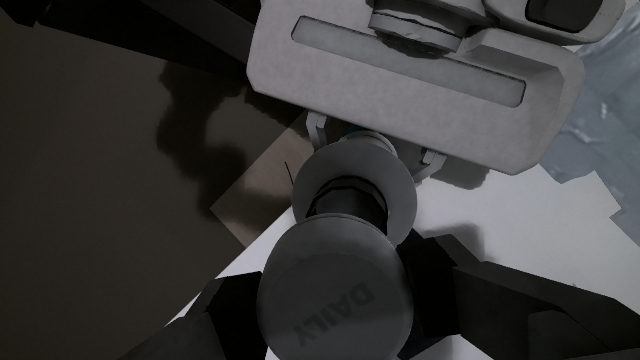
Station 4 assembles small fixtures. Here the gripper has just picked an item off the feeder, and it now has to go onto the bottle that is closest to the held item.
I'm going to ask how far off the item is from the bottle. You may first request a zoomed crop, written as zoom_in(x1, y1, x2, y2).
zoom_in(200, 80, 460, 340)
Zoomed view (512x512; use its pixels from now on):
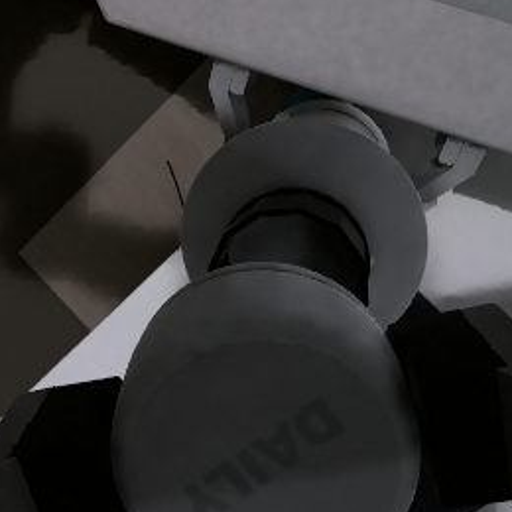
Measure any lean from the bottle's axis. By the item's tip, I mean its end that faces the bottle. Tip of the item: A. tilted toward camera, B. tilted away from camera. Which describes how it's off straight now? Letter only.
B
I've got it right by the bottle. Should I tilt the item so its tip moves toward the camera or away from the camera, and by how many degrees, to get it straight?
Tip toward the camera, 5°
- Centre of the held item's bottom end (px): [262, 387]
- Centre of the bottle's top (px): [286, 286]
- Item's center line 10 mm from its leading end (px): [263, 425]
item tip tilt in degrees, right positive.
-8
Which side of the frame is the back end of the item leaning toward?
Right
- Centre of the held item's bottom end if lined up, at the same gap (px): [262, 367]
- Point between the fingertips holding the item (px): [261, 385]
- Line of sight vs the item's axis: 29°
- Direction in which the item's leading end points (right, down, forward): [0.04, -0.17, 0.98]
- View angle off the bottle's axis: 22°
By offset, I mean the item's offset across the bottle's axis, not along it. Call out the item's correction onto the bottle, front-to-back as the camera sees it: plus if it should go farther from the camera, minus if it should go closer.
-3.1 mm
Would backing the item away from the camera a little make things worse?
Yes
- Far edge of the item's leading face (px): [232, 499]
